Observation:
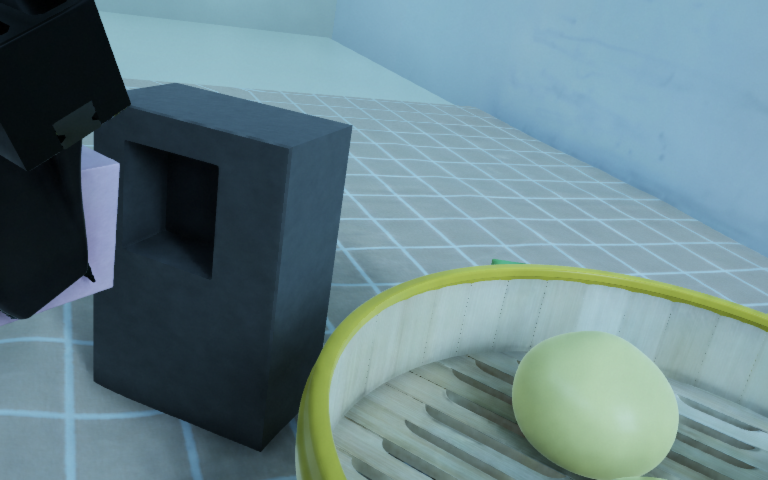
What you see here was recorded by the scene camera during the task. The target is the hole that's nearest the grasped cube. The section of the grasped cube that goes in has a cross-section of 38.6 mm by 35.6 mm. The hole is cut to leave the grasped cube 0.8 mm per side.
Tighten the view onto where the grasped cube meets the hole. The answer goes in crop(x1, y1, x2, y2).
crop(0, 0, 400, 400)
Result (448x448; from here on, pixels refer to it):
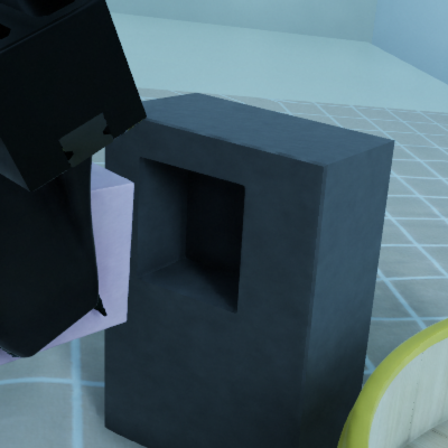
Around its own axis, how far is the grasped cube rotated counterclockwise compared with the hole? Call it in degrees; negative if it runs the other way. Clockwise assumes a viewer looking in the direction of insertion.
-4
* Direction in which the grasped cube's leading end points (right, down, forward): [0.53, -0.23, 0.82]
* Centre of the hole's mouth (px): (188, 235)
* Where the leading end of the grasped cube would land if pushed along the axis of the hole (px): (178, 199)
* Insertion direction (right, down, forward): [0.37, -0.29, 0.88]
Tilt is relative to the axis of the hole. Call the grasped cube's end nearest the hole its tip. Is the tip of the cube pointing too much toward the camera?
Yes
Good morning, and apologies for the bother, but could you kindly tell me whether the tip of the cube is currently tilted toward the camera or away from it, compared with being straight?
Toward
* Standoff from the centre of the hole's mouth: 36.0 mm
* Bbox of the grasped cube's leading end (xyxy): [42, 136, 138, 322]
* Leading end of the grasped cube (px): (86, 229)
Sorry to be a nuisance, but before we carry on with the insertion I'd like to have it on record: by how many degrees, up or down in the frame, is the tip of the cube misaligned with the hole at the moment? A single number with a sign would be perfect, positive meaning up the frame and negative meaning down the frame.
-6°
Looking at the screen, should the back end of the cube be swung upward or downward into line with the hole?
downward
